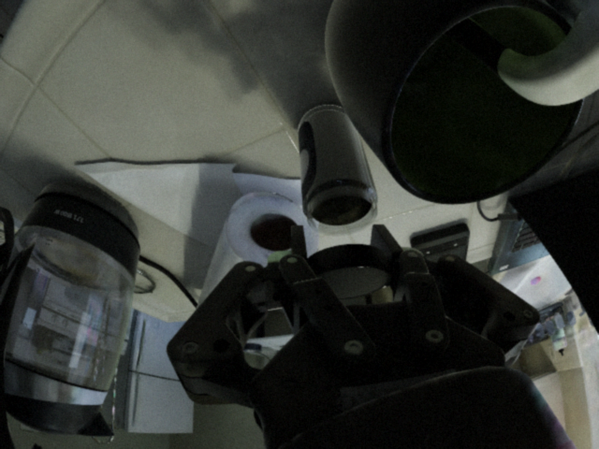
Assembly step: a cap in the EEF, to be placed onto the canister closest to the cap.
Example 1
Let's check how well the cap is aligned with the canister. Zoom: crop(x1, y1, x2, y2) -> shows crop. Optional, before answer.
crop(270, 130, 460, 320)
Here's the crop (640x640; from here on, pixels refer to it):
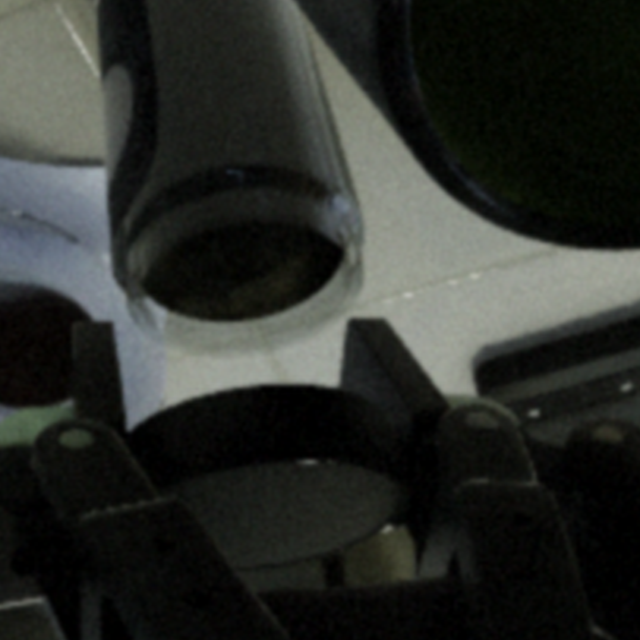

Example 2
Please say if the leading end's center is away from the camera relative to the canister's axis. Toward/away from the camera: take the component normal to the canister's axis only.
yes

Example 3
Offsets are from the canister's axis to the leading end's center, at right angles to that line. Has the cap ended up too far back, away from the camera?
Yes

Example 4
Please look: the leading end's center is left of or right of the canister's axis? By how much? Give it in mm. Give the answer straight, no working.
left, 3 mm

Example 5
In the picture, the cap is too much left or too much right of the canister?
Too much left

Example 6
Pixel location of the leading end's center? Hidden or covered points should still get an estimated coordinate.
[253, 454]

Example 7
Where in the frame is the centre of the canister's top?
[242, 266]

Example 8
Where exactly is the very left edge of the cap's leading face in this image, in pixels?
[113, 473]

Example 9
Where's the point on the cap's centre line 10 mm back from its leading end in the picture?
[260, 513]

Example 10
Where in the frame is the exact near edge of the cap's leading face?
[242, 385]

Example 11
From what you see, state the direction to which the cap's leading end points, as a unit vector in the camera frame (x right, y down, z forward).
[-0.03, -0.83, 0.56]

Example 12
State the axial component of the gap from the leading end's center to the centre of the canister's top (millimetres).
31 mm

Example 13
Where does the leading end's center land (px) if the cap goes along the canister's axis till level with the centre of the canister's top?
[231, 296]
